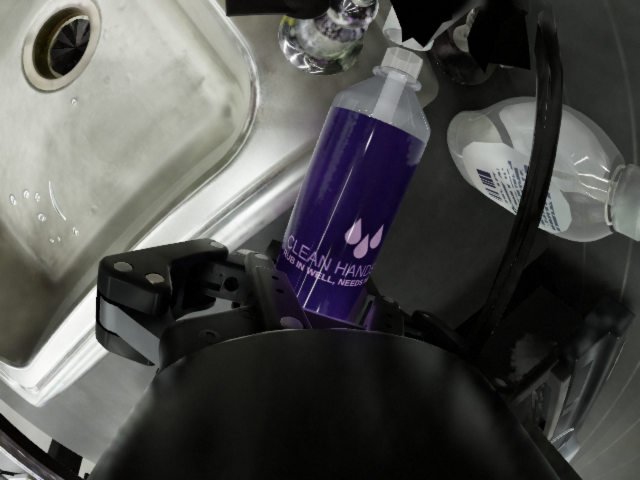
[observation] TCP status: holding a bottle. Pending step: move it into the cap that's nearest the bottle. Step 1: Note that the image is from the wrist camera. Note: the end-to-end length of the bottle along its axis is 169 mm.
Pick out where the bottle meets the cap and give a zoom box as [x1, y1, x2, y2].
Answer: [290, 0, 500, 210]
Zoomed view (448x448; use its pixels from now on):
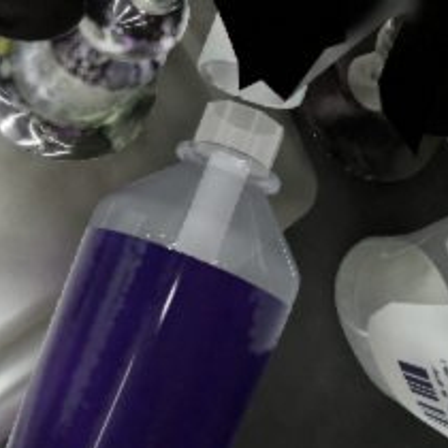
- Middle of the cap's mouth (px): (248, 84)
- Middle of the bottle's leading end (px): (246, 119)
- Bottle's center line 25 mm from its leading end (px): (208, 216)
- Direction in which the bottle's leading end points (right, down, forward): [0.35, -0.88, -0.32]
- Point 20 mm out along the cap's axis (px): (220, 157)
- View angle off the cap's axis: 69°
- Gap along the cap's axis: 10 mm
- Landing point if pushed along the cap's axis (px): (259, 85)
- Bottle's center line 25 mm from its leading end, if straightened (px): (208, 217)
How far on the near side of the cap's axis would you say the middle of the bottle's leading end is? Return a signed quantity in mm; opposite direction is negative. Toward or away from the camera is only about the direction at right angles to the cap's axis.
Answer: 2
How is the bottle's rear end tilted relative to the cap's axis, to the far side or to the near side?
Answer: Near side
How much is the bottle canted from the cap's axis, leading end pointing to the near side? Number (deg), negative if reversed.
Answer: -2
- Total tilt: 2°
